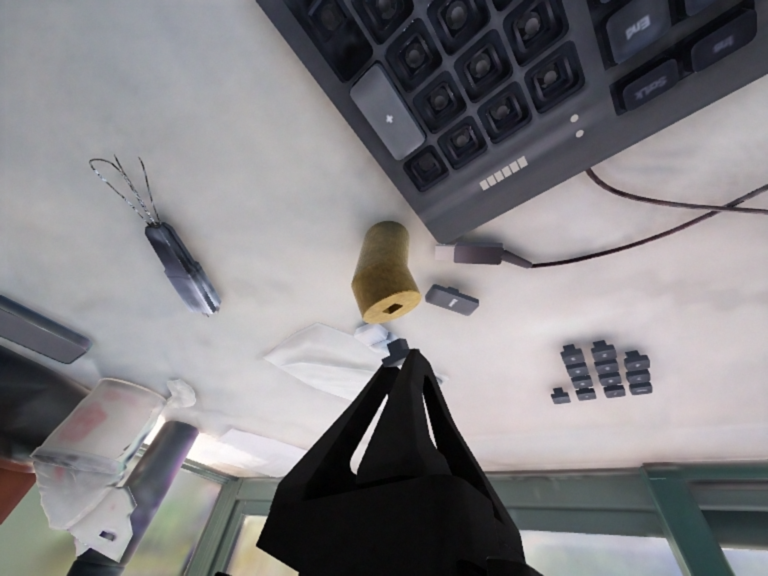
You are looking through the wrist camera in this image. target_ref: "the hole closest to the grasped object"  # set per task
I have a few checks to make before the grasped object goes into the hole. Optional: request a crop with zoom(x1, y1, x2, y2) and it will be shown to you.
zoom(330, 270, 440, 380)
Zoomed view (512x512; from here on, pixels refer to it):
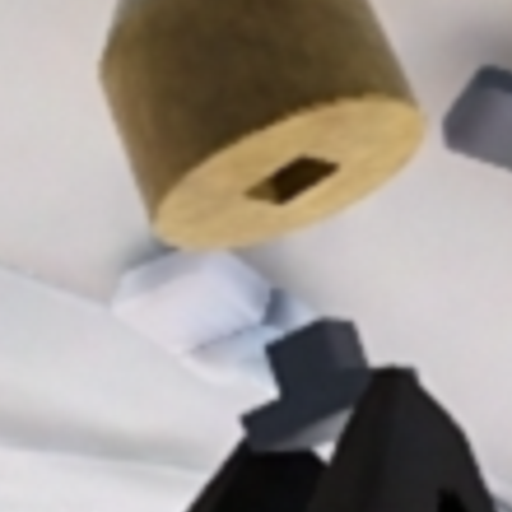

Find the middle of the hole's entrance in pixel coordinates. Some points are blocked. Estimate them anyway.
[292, 180]

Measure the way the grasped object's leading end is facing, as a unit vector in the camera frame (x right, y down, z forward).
[-0.31, -0.87, 0.38]

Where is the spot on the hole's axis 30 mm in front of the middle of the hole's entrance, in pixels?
[392, 418]

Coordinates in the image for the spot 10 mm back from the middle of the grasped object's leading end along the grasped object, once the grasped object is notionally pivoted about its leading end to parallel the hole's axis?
[340, 412]

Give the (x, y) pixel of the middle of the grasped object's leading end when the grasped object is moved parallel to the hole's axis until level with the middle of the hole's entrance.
[261, 215]

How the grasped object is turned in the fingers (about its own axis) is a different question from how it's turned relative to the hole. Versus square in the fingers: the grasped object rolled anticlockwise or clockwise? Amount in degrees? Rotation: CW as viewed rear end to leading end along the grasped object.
Unclear from this view: somewhere between 16° clockwise and 14° anticlockwise. A closer look or another angle would help.

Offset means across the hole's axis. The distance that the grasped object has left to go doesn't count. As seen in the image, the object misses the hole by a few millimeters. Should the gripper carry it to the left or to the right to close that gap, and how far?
To the right, 5.0 mm

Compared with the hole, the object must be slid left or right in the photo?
Right

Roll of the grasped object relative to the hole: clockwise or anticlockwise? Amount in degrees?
Can't tell exactly from this view: probably between 14° clockwise and 16° anticlockwise. I'd look again from closer, or from another side.

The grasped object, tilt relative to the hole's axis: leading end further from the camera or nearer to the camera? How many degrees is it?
3° nearer

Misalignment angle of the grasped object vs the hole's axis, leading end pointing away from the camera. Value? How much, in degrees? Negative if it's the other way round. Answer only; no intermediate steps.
-3

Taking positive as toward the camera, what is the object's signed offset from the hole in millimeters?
-6.7 mm

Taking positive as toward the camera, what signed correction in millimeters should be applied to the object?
+6.7 mm

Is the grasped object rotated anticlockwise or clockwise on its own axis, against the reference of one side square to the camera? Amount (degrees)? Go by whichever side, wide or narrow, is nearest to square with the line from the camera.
Can't tell exactly from this view: somewhere between 8° anticlockwise and 38° anticlockwise. I'd look again from closer, or from another side.
